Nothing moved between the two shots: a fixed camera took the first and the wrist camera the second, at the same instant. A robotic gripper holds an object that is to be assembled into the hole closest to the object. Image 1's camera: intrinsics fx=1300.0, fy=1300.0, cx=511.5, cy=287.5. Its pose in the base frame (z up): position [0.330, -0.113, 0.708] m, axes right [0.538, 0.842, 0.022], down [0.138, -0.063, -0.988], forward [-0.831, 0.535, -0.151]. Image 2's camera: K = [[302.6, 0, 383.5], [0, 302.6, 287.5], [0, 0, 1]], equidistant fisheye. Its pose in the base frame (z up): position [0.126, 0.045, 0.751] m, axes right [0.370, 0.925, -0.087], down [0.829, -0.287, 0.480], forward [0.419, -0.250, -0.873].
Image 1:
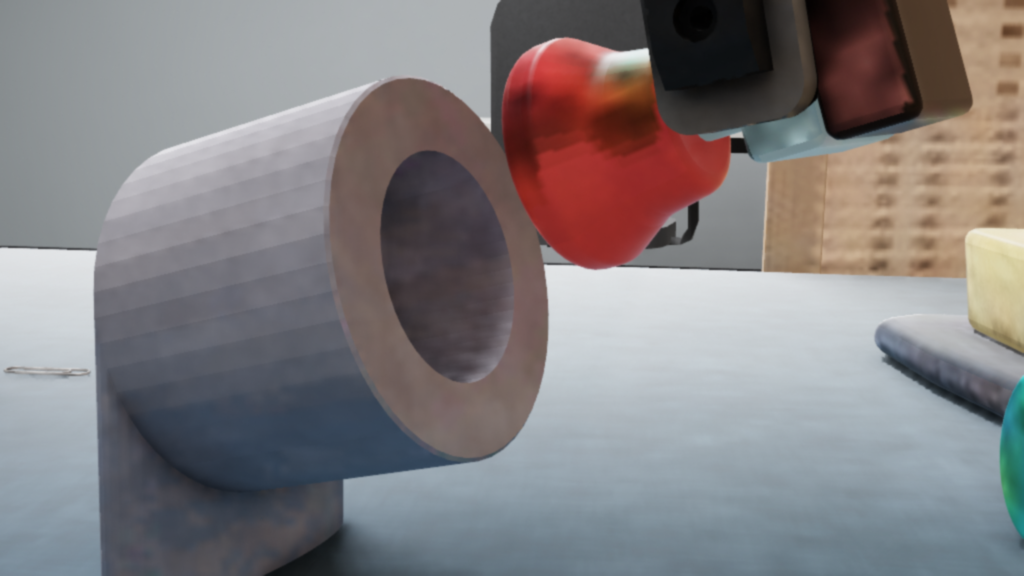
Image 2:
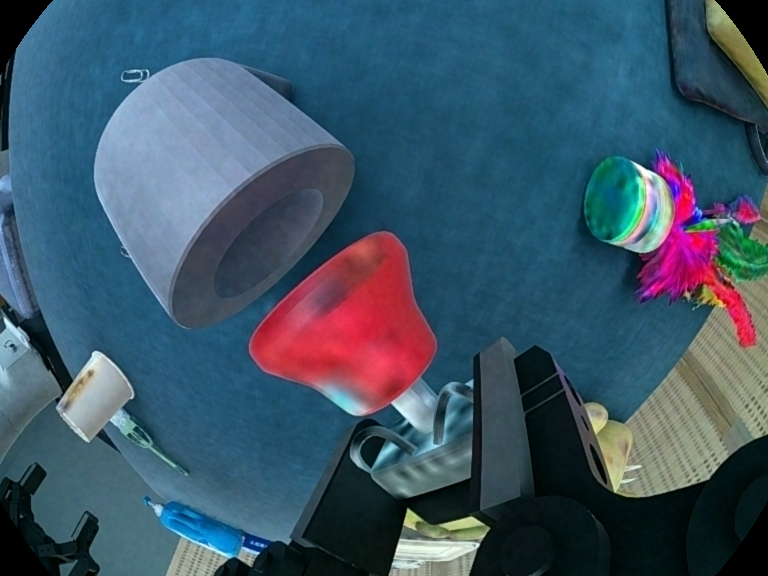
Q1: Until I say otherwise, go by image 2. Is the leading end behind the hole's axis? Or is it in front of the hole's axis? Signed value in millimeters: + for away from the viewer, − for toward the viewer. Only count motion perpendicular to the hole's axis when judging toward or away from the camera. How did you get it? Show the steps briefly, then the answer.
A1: Image 2: leading end at (317, 289), hole at (271, 246)
Image 1: leading end at (565, 160), hole at (452, 265)
Let g be the gap along the axis, d the offset away from image 2's camera, and s the offset downward in image 2
s ≈ -0.8 mm
In image 2 it looks 13.5 mm out along the axis: 0.94 g + 0.35 d = 13.5
In image 1 it looks -13.4 mm across the axis (down is positive): 0.82 d - 0.57 s = -13.4
Solving: g = 20.7 mm, d = -16.9 mm
=> -16.9

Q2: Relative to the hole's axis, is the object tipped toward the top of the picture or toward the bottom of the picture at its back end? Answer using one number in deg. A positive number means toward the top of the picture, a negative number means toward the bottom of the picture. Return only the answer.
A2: -5

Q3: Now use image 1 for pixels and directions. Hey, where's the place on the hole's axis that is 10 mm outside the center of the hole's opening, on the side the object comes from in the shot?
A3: (501, 254)

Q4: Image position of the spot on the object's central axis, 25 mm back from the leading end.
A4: (694, 118)

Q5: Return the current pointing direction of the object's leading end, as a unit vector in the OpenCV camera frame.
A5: [-0.80, 0.21, 0.56]

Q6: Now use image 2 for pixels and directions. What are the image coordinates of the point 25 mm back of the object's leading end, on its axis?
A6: (393, 377)

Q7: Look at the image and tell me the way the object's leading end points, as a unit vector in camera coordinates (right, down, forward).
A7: [-0.65, -0.76, 0.01]

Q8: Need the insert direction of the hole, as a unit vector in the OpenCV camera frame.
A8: [-0.72, -0.70, 0.00]

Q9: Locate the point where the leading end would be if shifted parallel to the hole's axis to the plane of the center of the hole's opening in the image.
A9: (256, 225)

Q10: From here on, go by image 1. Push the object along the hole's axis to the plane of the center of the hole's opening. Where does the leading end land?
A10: (465, 186)
